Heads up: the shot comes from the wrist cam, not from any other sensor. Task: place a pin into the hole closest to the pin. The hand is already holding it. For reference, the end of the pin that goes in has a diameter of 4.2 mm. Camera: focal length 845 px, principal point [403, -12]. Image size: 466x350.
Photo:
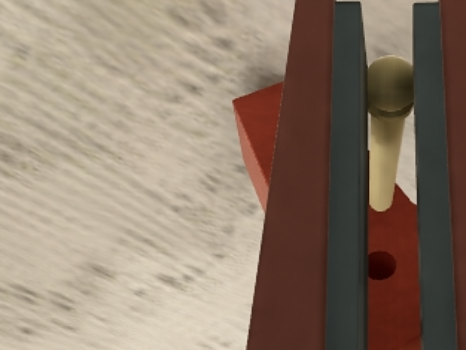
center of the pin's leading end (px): [380, 204]
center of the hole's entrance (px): [379, 265]
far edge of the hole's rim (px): [378, 250]
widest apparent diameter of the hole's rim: 34 px
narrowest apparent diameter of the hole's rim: 29 px
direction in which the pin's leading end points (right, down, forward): [-0.07, 0.76, 0.65]
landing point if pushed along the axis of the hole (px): [381, 234]
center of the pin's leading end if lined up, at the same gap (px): [377, 235]
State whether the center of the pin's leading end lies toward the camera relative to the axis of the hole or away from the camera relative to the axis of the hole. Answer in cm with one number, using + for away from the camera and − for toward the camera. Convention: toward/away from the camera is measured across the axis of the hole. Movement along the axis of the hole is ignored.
+0.55
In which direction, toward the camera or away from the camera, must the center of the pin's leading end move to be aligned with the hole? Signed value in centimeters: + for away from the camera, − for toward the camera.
-0.55
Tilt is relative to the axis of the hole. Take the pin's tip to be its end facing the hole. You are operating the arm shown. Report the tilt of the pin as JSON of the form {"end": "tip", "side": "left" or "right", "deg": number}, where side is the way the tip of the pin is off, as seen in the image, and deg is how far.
{"end": "tip", "side": "left", "deg": 4.6}
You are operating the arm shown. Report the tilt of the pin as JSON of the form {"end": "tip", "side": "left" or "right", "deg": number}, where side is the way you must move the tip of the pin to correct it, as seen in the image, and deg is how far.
{"end": "tip", "side": "right", "deg": 4.6}
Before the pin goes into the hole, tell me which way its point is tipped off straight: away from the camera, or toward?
Away
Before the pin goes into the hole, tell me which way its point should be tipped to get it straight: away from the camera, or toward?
Toward
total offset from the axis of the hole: 0.56 cm
